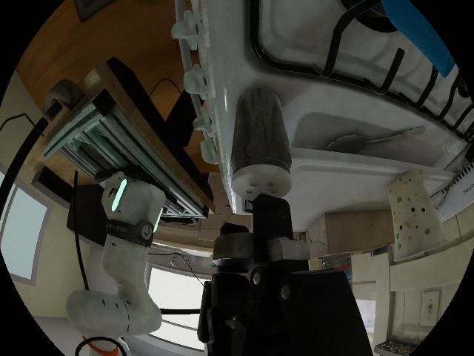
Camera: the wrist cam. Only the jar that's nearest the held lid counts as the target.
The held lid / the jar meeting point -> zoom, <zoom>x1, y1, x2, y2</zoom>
<zoom>200, 130, 360, 290</zoom>
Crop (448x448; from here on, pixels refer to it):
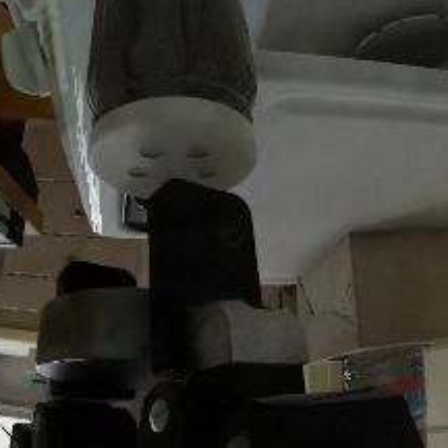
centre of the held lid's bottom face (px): [138, 318]
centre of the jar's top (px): [172, 167]
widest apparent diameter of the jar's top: 172 px
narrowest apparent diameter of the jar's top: 82 px
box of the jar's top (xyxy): [87, 119, 259, 202]
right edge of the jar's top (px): [257, 167]
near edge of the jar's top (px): [176, 119]
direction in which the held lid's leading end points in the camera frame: [0.06, -0.78, 0.62]
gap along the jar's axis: 32.1 mm
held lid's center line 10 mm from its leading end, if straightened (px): [136, 361]
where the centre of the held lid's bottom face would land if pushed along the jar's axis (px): [143, 190]
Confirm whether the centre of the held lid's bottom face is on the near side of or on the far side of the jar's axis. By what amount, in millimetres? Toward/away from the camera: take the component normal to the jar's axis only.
12.5 mm to the far side
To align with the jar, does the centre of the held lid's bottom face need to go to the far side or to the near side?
near side
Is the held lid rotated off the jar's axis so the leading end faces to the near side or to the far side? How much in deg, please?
6.4° to the far side
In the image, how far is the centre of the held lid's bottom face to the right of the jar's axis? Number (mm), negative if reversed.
-7.0
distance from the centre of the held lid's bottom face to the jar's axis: 14.4 mm
